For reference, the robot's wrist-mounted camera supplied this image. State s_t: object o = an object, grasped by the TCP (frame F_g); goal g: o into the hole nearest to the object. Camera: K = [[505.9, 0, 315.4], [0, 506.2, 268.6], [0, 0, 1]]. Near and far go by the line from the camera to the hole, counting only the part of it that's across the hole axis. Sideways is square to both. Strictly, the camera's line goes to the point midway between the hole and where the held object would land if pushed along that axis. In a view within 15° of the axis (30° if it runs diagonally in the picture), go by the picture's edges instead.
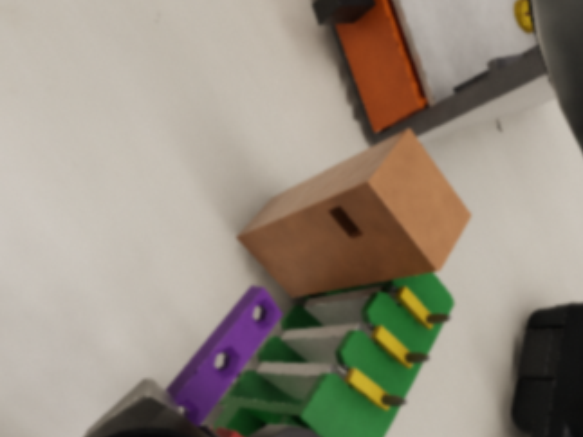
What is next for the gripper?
Roll the object 16.8° counterclockwise, as seen from its rear end. Move the object 5 mm right and 6 mm to the near side. Then slide it straight in.

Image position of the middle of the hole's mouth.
(345, 222)

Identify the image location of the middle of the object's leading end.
(267, 299)

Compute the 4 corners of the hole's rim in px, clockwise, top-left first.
(327, 210), (339, 205), (363, 234), (350, 238)

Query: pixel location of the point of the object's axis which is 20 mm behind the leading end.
(227, 350)

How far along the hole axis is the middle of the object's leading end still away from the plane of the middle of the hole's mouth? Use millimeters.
36 mm

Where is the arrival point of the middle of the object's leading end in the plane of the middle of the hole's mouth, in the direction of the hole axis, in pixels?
(328, 222)
